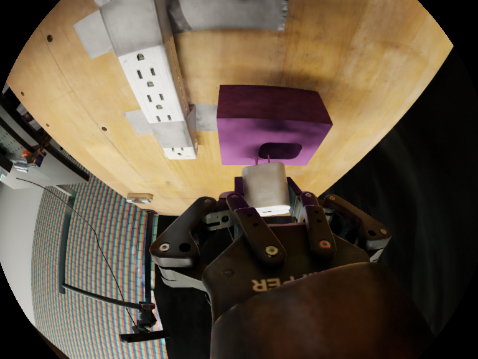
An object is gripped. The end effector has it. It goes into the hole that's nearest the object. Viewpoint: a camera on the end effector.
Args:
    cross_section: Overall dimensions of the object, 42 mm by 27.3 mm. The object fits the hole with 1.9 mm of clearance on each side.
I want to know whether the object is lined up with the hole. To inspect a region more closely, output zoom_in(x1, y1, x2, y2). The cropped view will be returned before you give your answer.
zoom_in(220, 120, 360, 260)
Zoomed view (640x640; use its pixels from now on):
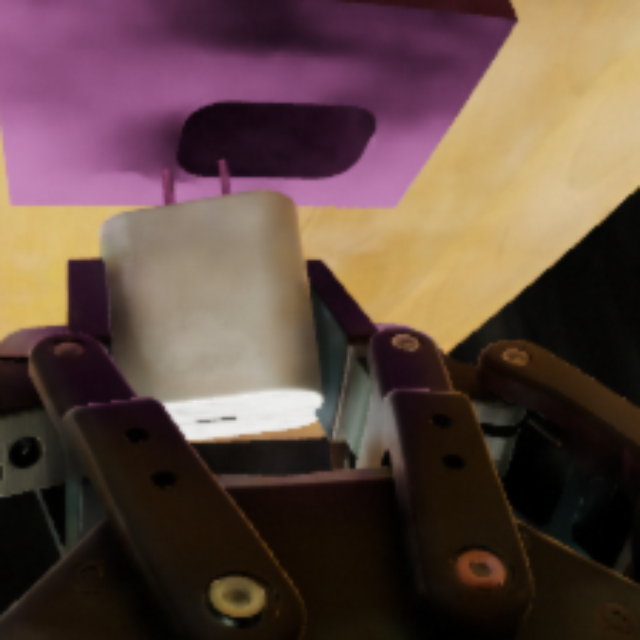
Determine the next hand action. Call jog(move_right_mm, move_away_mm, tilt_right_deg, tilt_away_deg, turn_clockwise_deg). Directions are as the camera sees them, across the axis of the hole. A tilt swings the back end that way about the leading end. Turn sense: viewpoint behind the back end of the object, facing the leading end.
jog(19.2, 6.4, 0, 1, 19)
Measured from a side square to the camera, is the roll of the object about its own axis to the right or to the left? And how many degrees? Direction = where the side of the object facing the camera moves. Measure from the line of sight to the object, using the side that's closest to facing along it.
Left, 8.0°
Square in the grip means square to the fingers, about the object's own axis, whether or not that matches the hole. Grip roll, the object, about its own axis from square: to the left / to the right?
Left
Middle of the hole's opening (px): (276, 143)
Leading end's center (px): (195, 168)
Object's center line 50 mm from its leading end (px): (213, 383)
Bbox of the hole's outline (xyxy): [177, 101, 376, 179]
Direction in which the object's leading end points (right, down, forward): [-0.01, -0.89, 0.45]
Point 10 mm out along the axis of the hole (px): (282, 179)
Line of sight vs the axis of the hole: 56.8°
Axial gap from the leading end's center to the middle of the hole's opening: 8 mm
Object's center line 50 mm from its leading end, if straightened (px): (213, 385)
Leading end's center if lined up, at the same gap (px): (280, 172)
